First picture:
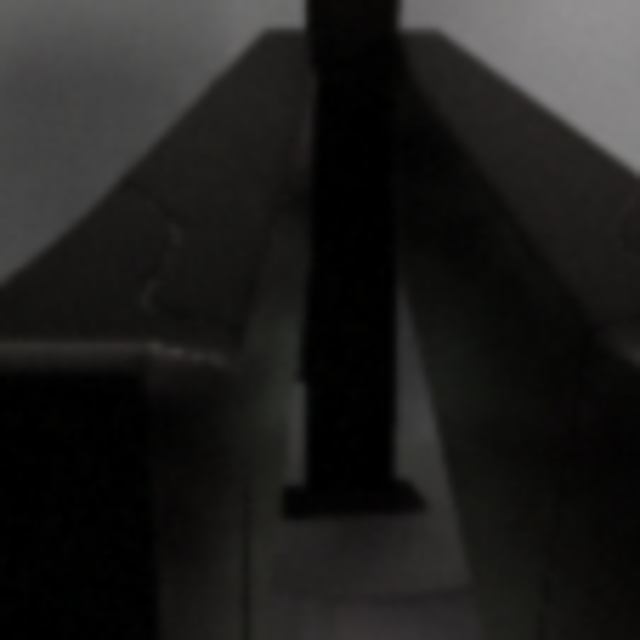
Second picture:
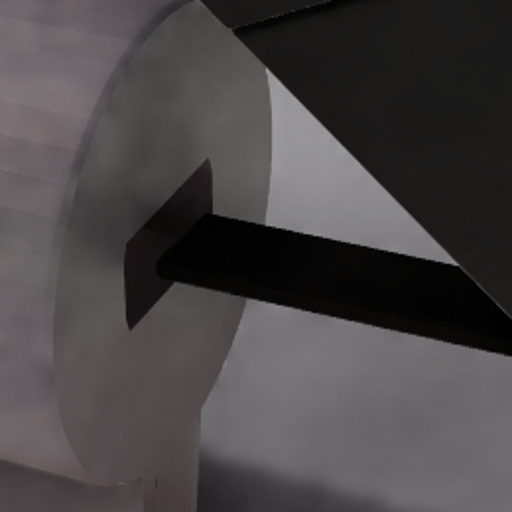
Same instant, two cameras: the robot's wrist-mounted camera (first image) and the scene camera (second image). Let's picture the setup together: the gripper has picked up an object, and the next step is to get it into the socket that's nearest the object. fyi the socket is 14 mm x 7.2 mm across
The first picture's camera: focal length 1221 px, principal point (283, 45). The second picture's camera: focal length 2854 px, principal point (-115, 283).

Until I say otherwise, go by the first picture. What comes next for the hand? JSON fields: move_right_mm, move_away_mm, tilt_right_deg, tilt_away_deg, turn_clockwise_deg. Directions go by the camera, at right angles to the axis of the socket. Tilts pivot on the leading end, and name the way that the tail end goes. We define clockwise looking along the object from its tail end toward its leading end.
{"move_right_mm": -0.1, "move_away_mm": 0.1, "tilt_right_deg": 1, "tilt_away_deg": 0, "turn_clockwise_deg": -5}
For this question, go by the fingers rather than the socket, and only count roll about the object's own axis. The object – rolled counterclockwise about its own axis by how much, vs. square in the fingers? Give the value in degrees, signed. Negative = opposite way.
6
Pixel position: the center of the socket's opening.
(348, 498)
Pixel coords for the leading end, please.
(349, 490)
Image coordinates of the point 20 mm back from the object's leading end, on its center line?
(351, 276)
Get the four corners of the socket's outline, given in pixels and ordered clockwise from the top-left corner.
(266, 486), (408, 477), (432, 510), (282, 520)
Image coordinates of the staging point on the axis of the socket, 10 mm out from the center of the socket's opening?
(351, 392)
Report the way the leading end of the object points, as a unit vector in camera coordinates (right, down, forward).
[-0.01, 1.00, 0.07]
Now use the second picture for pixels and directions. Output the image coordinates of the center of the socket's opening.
(169, 243)
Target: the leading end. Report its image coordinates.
(179, 244)
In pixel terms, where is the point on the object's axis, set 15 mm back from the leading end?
(381, 288)
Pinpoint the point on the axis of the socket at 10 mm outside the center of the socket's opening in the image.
(301, 273)
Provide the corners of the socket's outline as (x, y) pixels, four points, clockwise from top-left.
(211, 153), (213, 239), (126, 335), (123, 246)
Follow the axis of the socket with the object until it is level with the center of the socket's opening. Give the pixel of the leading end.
(169, 242)
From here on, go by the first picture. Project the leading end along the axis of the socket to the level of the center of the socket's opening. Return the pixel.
(349, 498)
